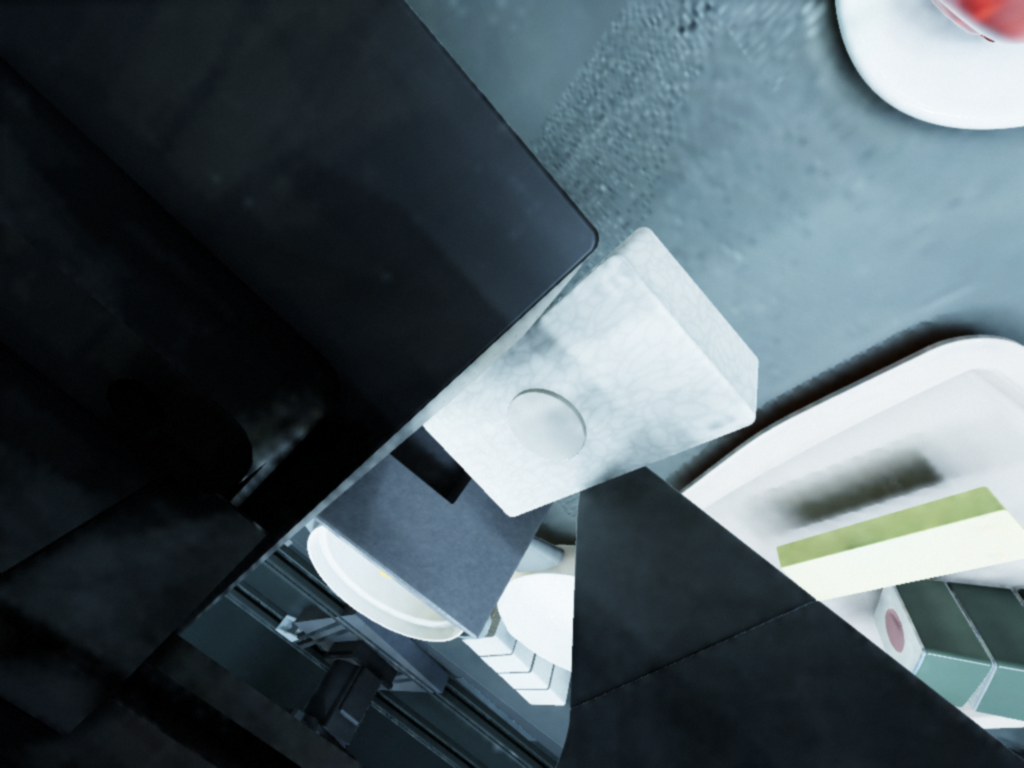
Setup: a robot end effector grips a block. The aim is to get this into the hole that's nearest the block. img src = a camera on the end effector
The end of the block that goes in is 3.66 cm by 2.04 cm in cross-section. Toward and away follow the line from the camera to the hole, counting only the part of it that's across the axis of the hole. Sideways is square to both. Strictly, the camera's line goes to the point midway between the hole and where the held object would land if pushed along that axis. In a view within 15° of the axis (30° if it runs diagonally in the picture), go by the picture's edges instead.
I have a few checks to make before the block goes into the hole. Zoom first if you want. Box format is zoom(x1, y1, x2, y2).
zoom(190, 190, 760, 760)
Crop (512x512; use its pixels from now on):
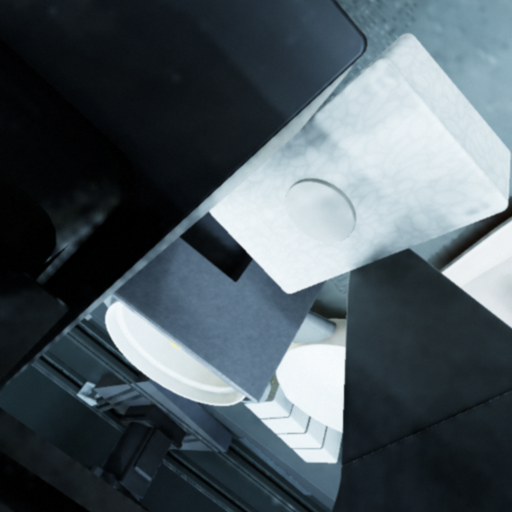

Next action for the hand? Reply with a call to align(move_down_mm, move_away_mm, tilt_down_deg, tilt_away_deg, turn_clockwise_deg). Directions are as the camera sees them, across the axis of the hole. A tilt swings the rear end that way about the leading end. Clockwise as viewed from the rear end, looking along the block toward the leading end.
align(-9.1, -3.2, 3, -15, -6)

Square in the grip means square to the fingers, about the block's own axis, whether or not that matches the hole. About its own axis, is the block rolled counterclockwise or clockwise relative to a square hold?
Clockwise
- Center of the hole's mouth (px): [216, 231]
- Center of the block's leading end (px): [264, 232]
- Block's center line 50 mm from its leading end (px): [378, 160]
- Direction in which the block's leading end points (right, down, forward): [-0.58, 0.45, 0.68]
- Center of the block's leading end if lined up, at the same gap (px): [242, 213]
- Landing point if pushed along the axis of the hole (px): [234, 247]
